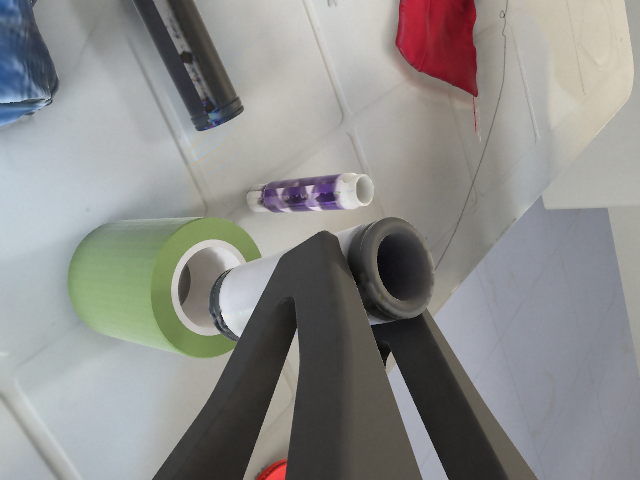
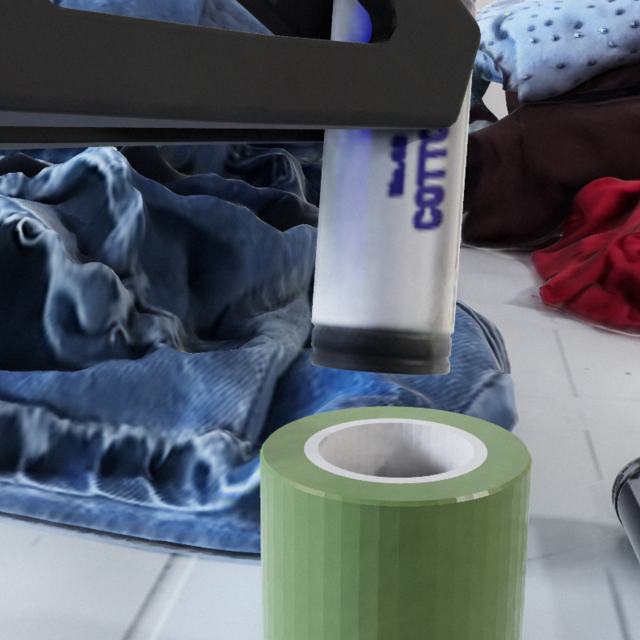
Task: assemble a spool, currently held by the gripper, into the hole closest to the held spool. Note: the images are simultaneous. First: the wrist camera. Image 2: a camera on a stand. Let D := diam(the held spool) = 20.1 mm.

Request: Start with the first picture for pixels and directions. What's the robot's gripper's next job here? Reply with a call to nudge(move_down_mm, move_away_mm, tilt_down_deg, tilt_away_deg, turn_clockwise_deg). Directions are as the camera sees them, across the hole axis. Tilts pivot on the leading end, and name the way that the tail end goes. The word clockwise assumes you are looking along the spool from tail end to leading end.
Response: nudge(-3.8, -0.1, 11, 7, 0)
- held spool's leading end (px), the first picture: (240, 304)
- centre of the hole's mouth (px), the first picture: (213, 287)
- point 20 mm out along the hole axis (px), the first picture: (259, 292)
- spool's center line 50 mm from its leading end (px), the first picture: (376, 272)
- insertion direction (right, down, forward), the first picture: [-0.72, 0.00, 0.70]
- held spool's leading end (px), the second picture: (379, 368)
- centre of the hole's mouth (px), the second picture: (395, 448)
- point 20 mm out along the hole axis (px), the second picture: (398, 315)
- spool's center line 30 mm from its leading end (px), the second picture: (394, 155)
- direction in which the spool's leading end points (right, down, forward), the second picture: [-0.07, 1.00, 0.02]
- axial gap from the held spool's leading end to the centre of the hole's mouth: 13.0 mm
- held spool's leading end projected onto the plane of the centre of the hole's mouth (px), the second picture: (378, 454)
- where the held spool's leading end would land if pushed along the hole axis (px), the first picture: (211, 300)
